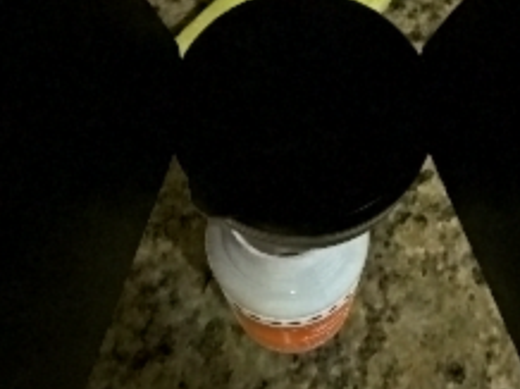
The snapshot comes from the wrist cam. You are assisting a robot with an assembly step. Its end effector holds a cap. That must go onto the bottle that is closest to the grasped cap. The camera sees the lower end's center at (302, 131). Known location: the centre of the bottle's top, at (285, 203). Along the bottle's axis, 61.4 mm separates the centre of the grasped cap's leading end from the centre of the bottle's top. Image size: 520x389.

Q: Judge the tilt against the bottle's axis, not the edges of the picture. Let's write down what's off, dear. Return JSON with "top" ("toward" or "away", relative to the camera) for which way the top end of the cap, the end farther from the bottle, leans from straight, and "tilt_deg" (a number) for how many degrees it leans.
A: {"top": "toward", "tilt_deg": 6}
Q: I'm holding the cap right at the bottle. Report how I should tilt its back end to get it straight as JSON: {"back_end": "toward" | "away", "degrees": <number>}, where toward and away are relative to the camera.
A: {"back_end": "away", "degrees": 6}
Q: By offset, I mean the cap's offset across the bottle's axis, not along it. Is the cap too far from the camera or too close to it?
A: Too close to the camera, by 10.8 mm.
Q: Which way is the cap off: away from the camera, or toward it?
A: toward
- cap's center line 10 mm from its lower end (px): (303, 108)
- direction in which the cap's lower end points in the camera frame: [-0.05, 0.40, 0.92]
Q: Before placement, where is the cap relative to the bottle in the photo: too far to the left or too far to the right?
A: It's too far to the right.
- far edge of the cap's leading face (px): (296, 30)
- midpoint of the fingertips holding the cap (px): (294, 74)
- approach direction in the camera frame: [-0.04, 0.50, 0.87]
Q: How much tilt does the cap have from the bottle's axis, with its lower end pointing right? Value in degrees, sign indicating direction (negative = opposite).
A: 0
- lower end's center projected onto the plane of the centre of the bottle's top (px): (304, 241)
